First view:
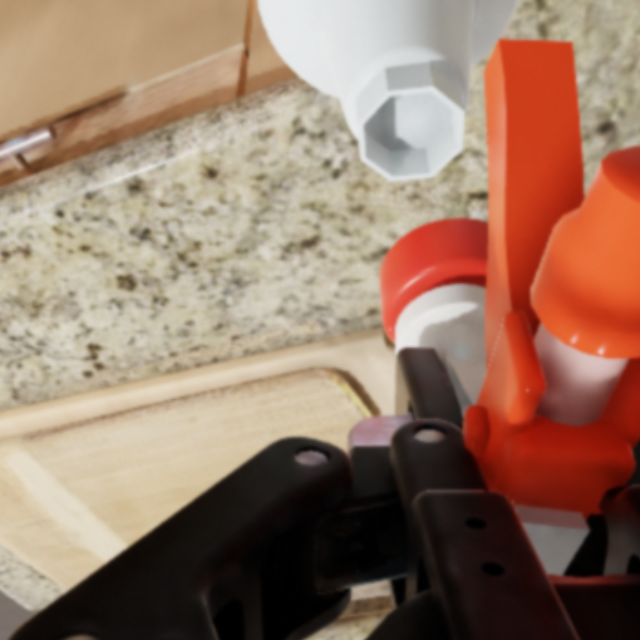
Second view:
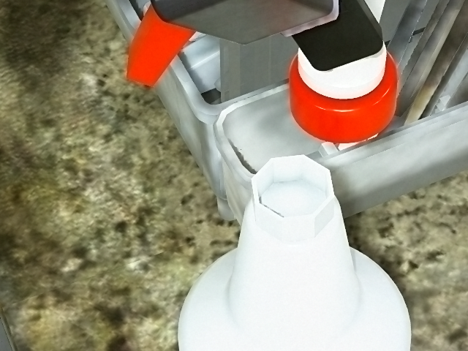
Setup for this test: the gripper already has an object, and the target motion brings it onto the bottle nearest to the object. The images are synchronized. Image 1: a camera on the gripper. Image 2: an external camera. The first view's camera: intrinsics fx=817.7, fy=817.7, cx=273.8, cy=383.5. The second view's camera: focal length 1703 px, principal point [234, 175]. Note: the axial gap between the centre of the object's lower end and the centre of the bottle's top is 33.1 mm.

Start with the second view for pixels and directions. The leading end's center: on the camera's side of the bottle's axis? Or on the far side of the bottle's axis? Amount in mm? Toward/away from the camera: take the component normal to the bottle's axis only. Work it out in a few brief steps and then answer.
The second view: leading end at [342, 101], bottle at [292, 187]
The first view: leading end at [449, 274], bottle at [411, 136]
Let g be the gap along the axis, d the offset away from the second view's camera, and s the offset to the right in the second view
s ≈ 15.6 mm
In the second view it looks 26.5 mm out along the axis: 0.6 g + 0.8 d - 0.02 s = 26.5
In the first view it looks 4.3 mm across the axis (right is positive): 0.97 d - 0.26 s = 4.3
Solving: g = 33.2 mm, d = 8.6 mm
Answer: far side, 8.6 mm
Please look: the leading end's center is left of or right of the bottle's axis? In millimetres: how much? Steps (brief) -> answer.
Leading end at [342, 101], bottle at [292, 187]
Gap along the axis ≈ 33.1 mm
Pushed straight on, it lands at [340, 166]
Its miss has a component of 48.1 px right
Scale that way ≈ 3.09 px/mm
Offset = 48.1 / 3.09 = 15.6 mm
Answer: right, 15.6 mm
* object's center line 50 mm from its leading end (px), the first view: [477, 444]
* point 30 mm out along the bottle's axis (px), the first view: [421, 211]
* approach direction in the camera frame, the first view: [0.03, -0.76, 0.65]
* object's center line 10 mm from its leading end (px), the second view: [343, 80]
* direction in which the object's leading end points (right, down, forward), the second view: [0.04, 0.60, 0.80]
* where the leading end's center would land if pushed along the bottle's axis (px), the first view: [435, 189]
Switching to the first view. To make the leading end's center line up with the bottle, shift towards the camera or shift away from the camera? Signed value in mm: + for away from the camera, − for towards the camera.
-17.4
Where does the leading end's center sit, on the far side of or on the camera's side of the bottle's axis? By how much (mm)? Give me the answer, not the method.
far side, 17.4 mm
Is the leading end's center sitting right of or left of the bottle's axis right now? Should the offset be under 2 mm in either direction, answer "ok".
right
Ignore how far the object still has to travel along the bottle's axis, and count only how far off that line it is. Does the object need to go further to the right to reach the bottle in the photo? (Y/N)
N
